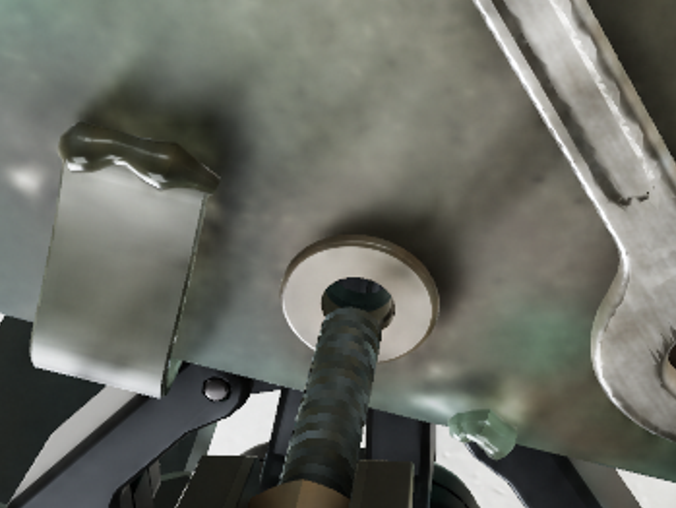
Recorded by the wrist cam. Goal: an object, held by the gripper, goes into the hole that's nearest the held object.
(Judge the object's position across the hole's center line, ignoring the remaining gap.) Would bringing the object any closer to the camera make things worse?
No
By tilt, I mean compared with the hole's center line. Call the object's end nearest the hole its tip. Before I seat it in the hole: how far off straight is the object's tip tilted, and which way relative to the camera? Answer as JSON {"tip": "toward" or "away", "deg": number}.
{"tip": "away", "deg": 5}
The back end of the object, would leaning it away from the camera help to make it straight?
Yes
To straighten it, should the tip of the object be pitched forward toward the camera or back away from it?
The tip should be pitched forward toward the camera.
